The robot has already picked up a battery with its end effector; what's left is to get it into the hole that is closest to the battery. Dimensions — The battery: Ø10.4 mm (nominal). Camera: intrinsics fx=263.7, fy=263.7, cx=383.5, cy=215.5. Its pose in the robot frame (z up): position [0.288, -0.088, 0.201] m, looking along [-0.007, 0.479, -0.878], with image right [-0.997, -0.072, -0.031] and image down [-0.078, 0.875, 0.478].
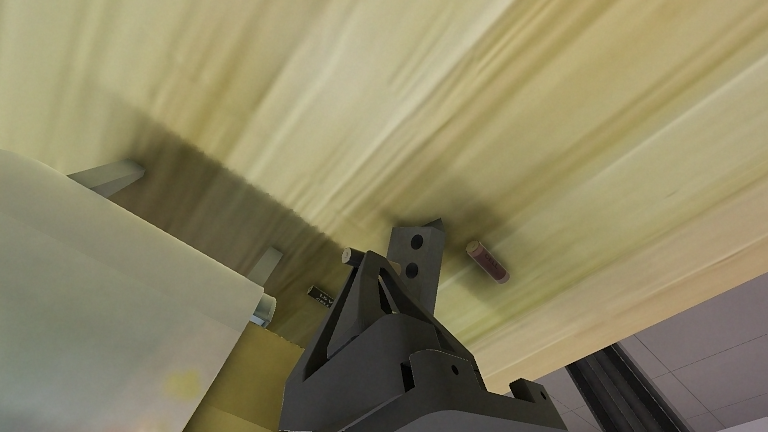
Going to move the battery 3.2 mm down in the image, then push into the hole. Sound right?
Not yet. That move goes the wrong way. Swing the battery's tail end 2.1° toward the camera, pivoting on its leading end. Shift the battery 3.2 mm up in the image. Then guide it straight in.
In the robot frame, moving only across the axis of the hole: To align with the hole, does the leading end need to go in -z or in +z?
-z
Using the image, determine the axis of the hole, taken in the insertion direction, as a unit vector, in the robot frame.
[-0.73, 0.53, -0.43]
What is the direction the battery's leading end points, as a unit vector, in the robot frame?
[-0.75, 0.54, -0.39]
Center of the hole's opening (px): (411,270)
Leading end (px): (396,270)
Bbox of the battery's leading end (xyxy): [391, 263, 401, 278]
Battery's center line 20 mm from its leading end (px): (375,264)
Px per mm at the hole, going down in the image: 1.4
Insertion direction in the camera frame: [0.70, 0.32, 0.64]
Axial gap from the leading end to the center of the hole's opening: 15.3 mm
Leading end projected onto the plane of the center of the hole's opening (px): (410,274)
